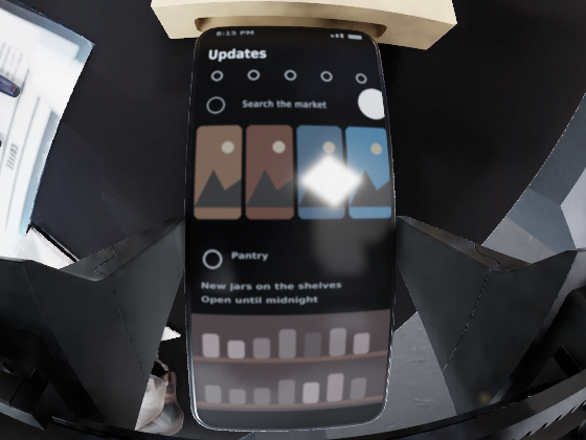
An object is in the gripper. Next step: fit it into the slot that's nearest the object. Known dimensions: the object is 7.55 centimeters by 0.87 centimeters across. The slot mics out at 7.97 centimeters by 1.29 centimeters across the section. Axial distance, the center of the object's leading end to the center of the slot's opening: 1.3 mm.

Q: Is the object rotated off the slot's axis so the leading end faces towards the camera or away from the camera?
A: away
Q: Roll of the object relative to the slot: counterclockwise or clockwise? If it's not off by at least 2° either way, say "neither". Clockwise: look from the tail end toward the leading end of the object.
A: neither
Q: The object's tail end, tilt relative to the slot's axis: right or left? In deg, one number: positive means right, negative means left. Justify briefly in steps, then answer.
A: Leading end at (287, 29)
50 mm back along its center line: (291, 142)
If it were straight, that would be at (289, 146)
The difference has a component of 2.1 px right
At about 2.69 px/mm, that's 2.1 / 2.69 = 0.8 mm
Its tail end leans asin(0.8 / 50) = 1° that way, so its leading end points left
Answer: 1
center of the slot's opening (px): (292, 24)
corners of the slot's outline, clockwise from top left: (192, 18), (389, 25), (379, 38), (198, 32)
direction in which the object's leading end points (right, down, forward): [0.00, -0.99, 0.11]
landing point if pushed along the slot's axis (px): (287, 26)
